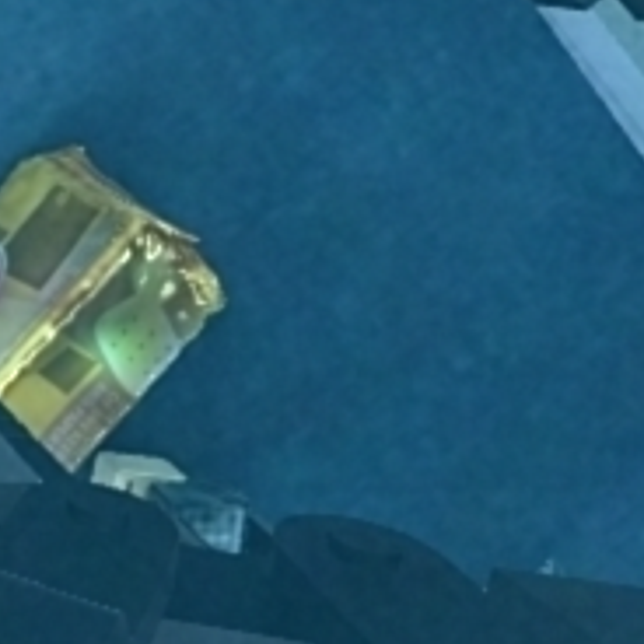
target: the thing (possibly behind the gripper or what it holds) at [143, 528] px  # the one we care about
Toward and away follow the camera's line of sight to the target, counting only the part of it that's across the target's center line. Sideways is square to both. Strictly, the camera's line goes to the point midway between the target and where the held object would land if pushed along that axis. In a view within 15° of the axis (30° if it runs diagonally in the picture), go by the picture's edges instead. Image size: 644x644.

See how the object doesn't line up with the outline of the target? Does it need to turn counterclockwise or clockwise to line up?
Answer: clockwise

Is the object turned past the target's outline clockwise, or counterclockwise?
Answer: counterclockwise

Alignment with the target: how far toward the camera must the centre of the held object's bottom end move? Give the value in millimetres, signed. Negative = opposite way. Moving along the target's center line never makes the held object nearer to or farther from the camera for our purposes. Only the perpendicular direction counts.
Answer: +7

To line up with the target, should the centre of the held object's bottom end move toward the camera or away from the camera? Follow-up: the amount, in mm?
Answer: Toward, 7 mm

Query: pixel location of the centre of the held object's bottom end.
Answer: [182, 525]

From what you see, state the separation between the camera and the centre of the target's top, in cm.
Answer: 48.2 cm

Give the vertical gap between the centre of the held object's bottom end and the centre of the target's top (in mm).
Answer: 3 mm

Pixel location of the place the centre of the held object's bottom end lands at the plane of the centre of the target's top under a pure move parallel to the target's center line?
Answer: [177, 521]
